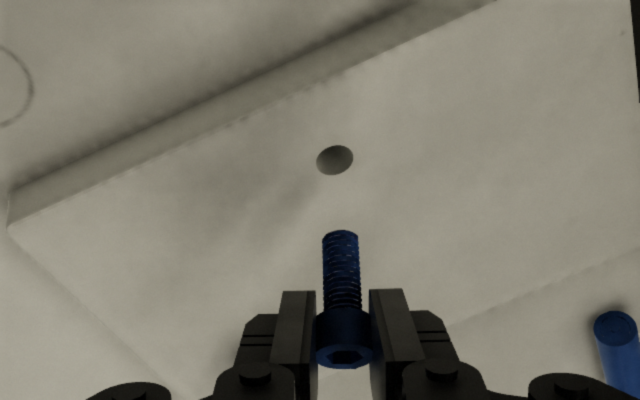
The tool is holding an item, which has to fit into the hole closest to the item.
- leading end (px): [340, 238]
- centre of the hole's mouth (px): [334, 160]
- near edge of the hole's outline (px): [330, 147]
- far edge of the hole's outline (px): [339, 173]
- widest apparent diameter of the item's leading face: 36 px
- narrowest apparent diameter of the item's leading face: 19 px
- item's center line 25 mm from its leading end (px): [343, 341]
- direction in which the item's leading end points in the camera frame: [-0.01, -0.81, 0.58]
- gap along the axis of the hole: 21 mm
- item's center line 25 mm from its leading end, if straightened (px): [369, 325]
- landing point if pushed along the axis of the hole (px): [320, 179]
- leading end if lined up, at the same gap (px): [356, 219]
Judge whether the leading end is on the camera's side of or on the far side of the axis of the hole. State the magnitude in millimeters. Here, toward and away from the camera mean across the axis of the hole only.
far side, 4 mm
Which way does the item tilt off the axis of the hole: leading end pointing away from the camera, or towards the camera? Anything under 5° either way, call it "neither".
towards
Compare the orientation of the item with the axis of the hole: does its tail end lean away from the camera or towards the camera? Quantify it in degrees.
away, 9°
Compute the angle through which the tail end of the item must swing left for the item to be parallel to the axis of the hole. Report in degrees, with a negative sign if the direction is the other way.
-14
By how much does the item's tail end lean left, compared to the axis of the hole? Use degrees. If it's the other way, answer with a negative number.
14
